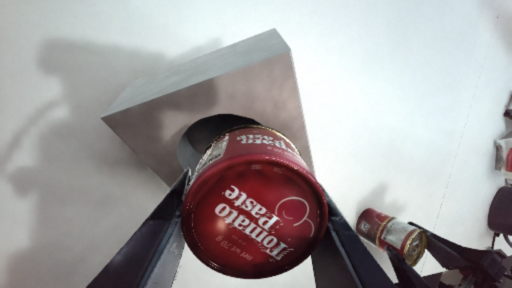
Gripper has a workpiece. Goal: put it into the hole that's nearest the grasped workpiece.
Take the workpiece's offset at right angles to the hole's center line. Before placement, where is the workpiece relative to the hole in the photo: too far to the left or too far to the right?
It's too far to the right.

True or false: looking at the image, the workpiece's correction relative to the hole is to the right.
False

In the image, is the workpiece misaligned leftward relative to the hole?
No

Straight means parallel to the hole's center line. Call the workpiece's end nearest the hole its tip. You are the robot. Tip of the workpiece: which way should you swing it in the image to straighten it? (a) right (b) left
b

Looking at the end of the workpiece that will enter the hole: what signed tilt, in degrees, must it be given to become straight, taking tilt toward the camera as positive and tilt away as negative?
23°

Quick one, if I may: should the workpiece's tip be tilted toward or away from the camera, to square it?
Toward

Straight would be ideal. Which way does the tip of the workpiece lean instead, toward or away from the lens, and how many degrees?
Away from the lens, 23°
